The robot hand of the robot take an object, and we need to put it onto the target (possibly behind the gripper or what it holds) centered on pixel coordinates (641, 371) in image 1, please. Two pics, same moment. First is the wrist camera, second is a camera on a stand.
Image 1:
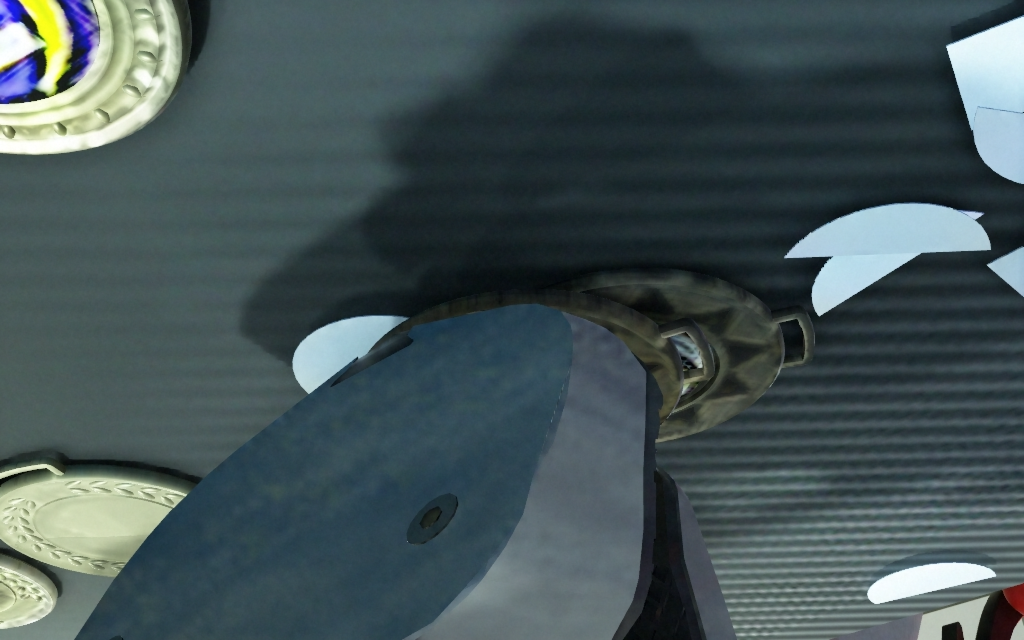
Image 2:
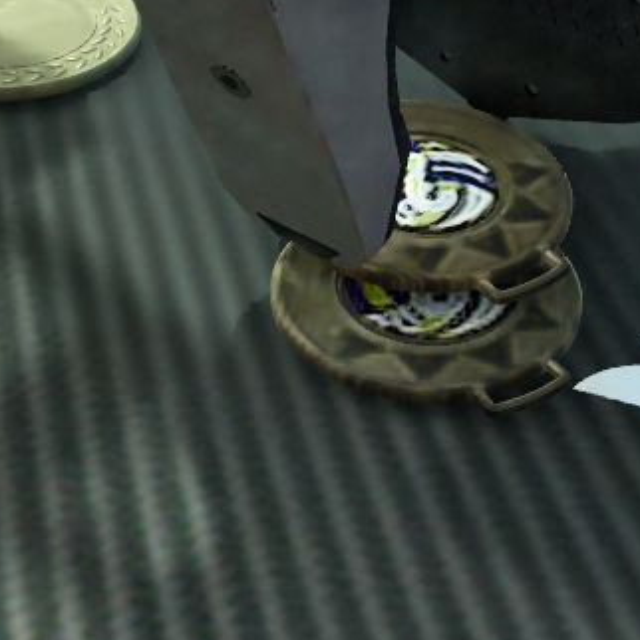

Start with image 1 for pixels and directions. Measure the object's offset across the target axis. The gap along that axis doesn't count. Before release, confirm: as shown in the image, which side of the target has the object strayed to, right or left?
Left
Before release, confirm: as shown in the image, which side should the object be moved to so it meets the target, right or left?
Right
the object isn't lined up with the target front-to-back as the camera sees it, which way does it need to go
back, away from the camera
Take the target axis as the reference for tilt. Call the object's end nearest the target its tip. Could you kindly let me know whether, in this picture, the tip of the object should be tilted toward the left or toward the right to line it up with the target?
The tip should be tilted toward the right.
